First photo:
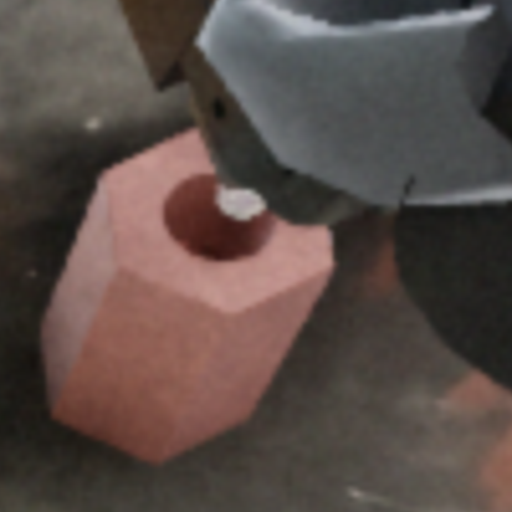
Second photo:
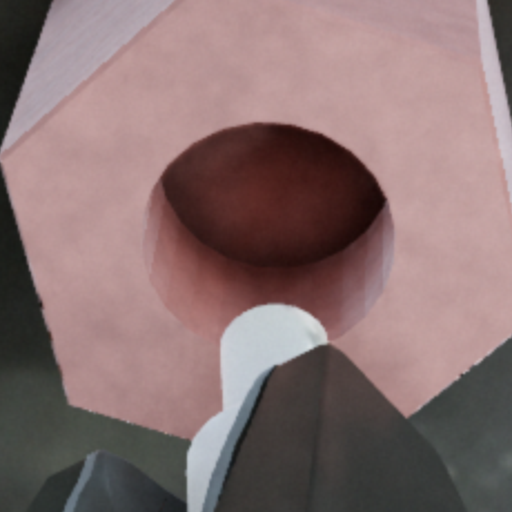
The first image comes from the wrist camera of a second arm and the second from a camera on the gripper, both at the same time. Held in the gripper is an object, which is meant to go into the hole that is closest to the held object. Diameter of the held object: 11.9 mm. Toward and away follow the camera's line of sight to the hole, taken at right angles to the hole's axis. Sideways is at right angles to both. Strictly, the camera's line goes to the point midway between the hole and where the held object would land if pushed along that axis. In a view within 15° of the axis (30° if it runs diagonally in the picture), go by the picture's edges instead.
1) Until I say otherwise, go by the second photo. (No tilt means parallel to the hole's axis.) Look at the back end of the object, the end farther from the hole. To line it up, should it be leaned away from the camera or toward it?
Toward it
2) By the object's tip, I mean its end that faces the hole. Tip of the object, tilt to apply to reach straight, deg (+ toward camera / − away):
-16°
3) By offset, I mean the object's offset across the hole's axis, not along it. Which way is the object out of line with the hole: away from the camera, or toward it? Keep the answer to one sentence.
It is out of line away from the camera.
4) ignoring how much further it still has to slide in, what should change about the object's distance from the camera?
make it closer
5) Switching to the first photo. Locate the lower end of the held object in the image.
[239, 197]
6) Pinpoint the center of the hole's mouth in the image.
[218, 217]
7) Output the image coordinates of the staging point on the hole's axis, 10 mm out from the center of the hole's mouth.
[242, 168]
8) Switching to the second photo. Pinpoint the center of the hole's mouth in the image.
[267, 241]
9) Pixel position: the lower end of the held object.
[273, 341]
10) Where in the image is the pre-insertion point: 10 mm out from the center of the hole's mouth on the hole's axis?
[261, 303]
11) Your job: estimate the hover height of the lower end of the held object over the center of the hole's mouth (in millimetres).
8.0
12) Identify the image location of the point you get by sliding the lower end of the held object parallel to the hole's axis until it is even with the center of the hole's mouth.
[278, 290]
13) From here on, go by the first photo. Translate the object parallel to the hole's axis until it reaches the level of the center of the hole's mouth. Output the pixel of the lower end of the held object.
[220, 236]
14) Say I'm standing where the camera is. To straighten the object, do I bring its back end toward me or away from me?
Away
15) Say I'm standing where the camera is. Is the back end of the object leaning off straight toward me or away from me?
Toward
